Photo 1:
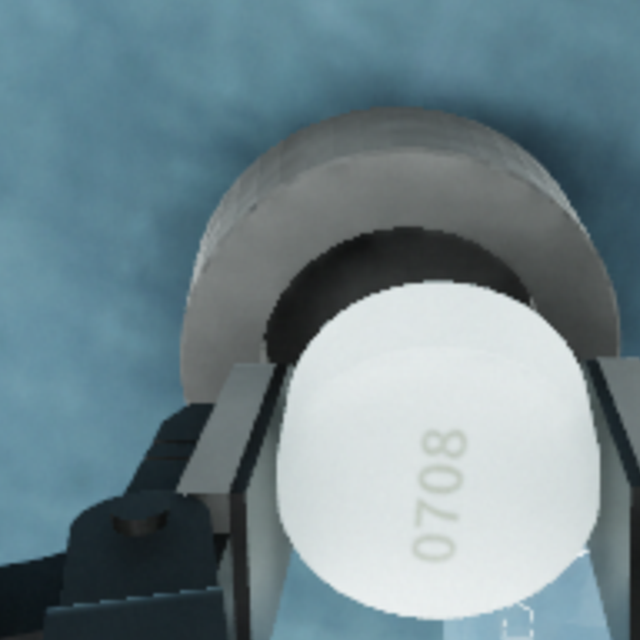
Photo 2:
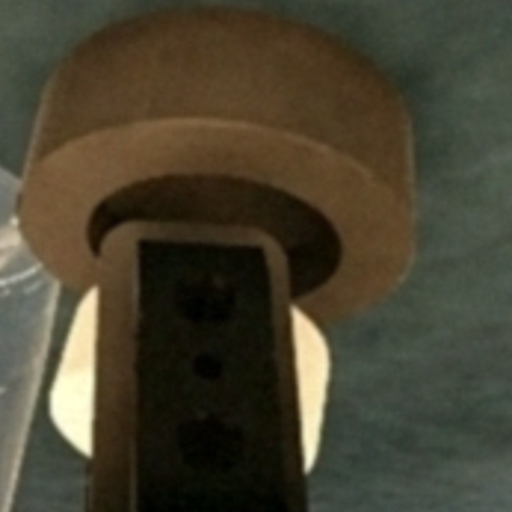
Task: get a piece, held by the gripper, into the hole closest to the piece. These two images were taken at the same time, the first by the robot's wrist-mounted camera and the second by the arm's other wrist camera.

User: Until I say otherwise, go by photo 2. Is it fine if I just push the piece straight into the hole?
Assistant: No. Tilt the piece's back end 6° to the right and 6° away from the viewer, pivoting on its leading end. Move the piece 3 mm toward the viewer. Then slide it straight in.
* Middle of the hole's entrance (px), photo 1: [404, 360]
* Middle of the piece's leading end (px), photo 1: [437, 407]
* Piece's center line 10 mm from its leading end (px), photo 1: [438, 459]
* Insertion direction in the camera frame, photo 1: [-0.09, -0.27, 0.96]
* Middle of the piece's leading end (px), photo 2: [202, 339]
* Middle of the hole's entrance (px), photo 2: [213, 249]
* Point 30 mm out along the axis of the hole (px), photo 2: [191, 447]
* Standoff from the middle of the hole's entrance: 13 mm
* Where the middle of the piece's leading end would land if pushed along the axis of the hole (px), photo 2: [211, 259]
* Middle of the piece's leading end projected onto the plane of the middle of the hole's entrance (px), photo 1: [427, 358]
